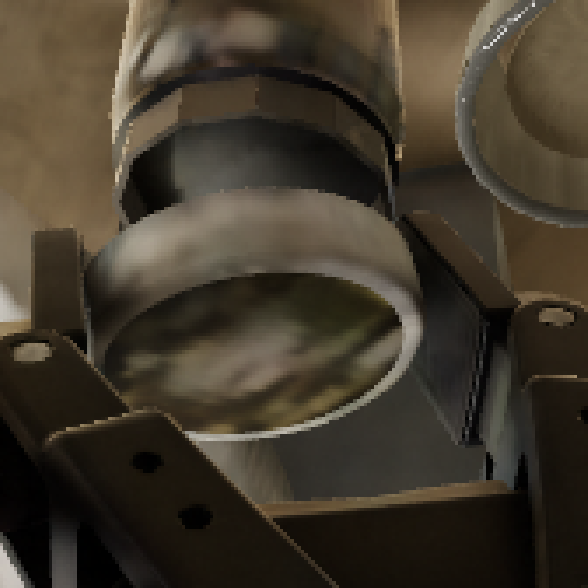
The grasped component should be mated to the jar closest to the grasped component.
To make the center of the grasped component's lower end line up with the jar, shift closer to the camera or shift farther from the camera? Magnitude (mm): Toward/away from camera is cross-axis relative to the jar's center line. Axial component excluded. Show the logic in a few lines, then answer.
Leading end at [245, 298], jar at [252, 211]
Gap along the axis ≈ 19.4 mm
Pushed straight on, it lands at [253, 203]
Its miss has a component of 7.3 px closer to the camera
Scale that way ≈ 3.76 px/mm
Offset = 7.3 / 3.76 = 1.9 mm
=> farther, 1.9 mm

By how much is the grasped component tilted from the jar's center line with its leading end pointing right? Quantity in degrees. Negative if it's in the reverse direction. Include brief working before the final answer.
Leading end at [245, 298]
10 mm back along its center line: [252, 351]
If it were straight, that would be at [240, 351]
The difference has a component of 12.3 px right
At about 6.53 px/mm, that's 12.3 / 6.53 = 1.9 mm
Its rear end leans asin(1.9 / 10) = 11° that way, so its leading end points left
=> -11
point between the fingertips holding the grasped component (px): [235, 269]
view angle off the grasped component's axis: 56 deg
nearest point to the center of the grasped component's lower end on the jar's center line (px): [244, 305]
